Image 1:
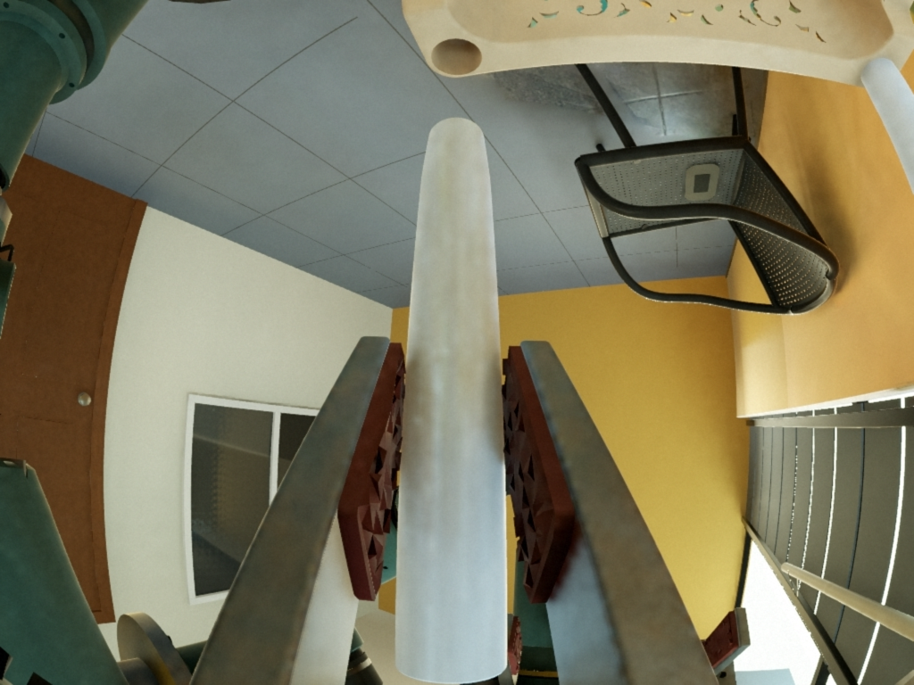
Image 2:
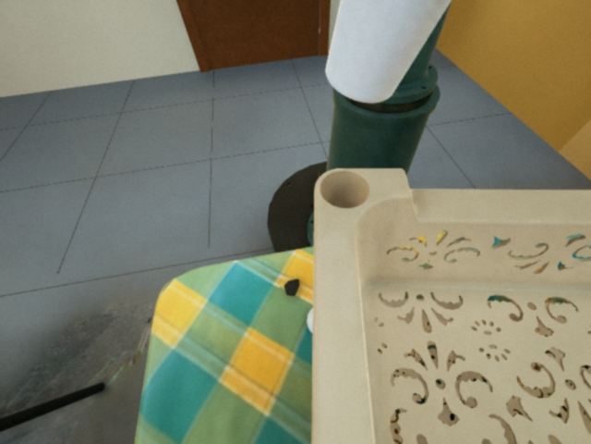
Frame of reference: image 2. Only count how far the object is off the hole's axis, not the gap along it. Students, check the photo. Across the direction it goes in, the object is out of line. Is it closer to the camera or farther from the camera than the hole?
Closer

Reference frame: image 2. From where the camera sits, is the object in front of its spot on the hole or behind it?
in front

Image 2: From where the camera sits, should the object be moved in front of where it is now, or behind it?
behind

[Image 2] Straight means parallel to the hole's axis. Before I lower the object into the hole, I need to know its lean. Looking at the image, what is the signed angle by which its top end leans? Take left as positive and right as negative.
-14°

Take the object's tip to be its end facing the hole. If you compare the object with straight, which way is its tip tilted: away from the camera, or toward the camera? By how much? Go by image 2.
Away from the camera, 4 degrees

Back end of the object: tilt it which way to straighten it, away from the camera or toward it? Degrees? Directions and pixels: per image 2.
Away from the camera, 4°

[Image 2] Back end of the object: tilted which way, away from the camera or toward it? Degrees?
Toward the camera, 4°
